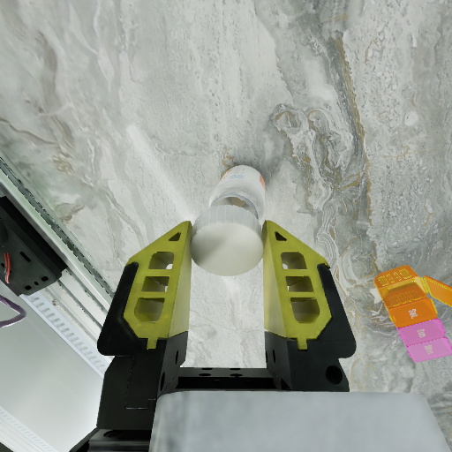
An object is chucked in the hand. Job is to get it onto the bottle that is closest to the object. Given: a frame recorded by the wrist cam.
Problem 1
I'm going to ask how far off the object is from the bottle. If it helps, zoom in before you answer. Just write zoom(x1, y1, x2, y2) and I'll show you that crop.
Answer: zoom(150, 160, 300, 310)
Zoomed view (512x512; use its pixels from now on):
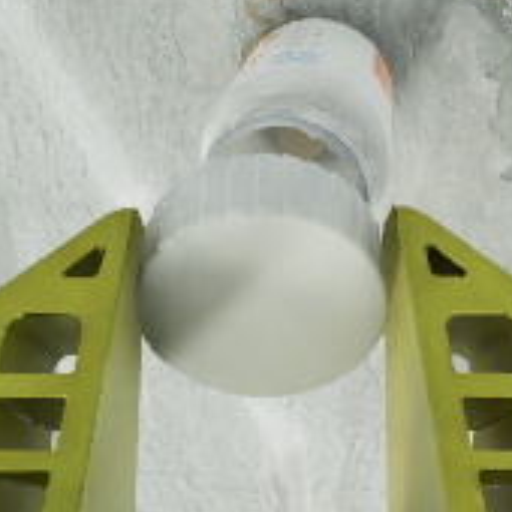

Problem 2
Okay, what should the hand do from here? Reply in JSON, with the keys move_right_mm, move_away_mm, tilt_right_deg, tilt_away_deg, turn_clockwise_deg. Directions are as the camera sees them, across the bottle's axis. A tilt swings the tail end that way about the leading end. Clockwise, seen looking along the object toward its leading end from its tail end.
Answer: {"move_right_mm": 0.2, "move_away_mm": 1.9, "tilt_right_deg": -11, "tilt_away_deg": -9, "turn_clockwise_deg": 0}

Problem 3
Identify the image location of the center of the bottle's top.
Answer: [281, 199]

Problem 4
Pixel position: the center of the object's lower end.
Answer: [262, 254]

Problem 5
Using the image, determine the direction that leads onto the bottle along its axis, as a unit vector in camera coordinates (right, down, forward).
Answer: [0.15, -0.42, 0.89]

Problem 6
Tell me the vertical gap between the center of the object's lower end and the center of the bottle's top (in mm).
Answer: 28.7 mm

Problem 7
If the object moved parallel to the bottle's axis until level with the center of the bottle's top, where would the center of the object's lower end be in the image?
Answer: [283, 190]

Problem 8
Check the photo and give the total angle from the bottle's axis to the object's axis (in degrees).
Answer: 14°
